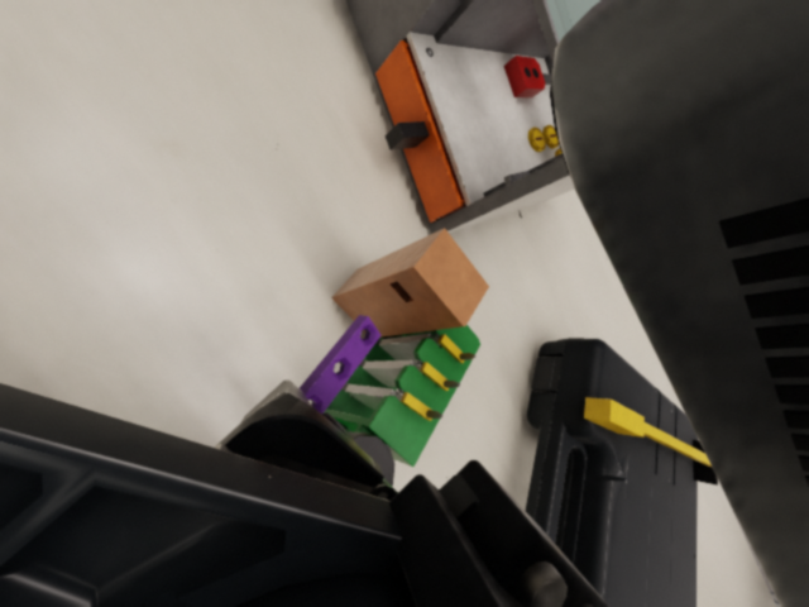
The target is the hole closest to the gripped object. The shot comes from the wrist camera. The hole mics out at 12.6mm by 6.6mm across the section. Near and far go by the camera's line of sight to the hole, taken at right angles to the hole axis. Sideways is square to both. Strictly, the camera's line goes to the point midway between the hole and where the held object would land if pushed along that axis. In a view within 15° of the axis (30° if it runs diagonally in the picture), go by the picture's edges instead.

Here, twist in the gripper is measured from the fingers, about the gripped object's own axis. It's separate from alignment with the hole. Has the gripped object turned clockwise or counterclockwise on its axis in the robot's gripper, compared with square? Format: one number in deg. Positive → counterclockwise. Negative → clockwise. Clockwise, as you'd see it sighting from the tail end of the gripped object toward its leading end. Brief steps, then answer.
Across its leading end, its midline runs from x=363, y=315 to x=377, y=334
Square in the fingers, that would run from x=361, y=315 to x=379, y=334
So it's rolled about 15° clockwise
Answer: -15
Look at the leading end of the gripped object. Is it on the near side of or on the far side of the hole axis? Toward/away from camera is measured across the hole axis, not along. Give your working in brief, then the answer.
Leading end at x=370, y=325, hole at x=401, y=292
Gap along the axis ≈ 25.0 mm
Pushed straight in, it lands at x=401, y=286
Its miss has a component of 4.5 px to the near side
Scale that way ≈ 1.11 px/mm
Offset = 4.5 / 1.11 = 4.1 mm
Answer: near side
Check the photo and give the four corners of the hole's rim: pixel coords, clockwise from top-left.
x=389, y=283, x=397, y=281, x=414, y=300, x=406, y=302
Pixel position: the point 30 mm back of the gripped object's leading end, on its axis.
x=326, y=380
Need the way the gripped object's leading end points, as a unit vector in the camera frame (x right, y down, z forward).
[0.51, -0.69, 0.51]
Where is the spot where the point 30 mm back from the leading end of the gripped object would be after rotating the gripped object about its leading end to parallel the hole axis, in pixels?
x=326, y=381
